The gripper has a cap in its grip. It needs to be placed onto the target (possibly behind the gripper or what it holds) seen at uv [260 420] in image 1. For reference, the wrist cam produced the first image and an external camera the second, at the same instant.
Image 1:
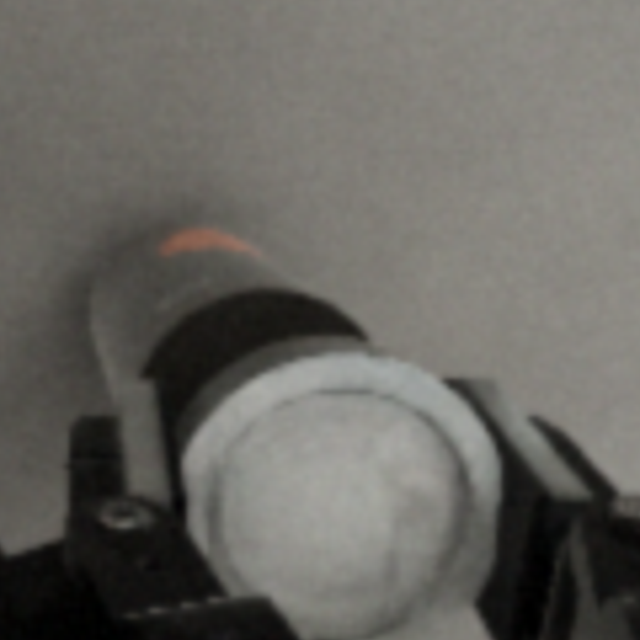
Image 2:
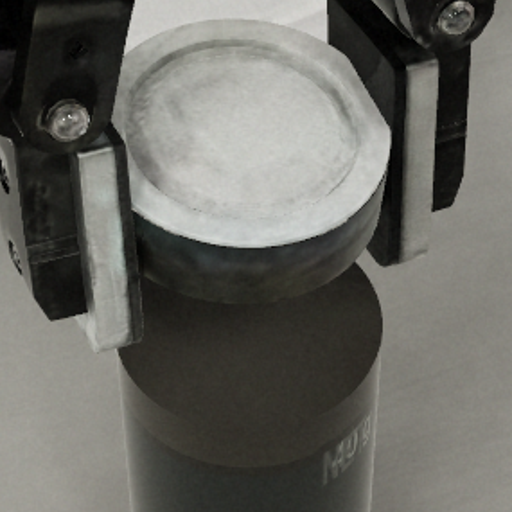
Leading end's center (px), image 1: (315, 490)
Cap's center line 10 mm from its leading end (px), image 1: (331, 514)
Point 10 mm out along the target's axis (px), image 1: (274, 439)
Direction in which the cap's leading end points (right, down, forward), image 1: [0.02, -0.27, 0.96]
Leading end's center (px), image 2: (236, 188)
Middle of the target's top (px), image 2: (249, 321)
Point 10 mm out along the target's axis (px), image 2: (248, 279)
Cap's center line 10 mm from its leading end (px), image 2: (240, 140)
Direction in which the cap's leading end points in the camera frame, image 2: [-0.11, 0.60, 0.79]
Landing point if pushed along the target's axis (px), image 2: (238, 319)
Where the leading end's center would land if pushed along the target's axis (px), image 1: (268, 426)
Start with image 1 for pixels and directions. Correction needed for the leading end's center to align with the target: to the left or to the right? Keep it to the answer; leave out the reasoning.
Left
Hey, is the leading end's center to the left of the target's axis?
No
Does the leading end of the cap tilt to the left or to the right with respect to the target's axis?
Right
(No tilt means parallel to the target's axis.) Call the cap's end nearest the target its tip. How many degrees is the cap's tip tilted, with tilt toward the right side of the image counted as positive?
3.2°
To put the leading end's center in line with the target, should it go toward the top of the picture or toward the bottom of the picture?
Up
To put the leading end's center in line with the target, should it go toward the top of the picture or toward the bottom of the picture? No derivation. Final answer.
Up
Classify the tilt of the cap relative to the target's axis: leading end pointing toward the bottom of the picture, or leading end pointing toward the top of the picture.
Down
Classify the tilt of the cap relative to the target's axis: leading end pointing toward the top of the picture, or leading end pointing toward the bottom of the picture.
Down
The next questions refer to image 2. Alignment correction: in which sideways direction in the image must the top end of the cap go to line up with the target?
Left
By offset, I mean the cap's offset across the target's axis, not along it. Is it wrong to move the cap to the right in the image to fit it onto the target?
No
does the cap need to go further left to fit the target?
no
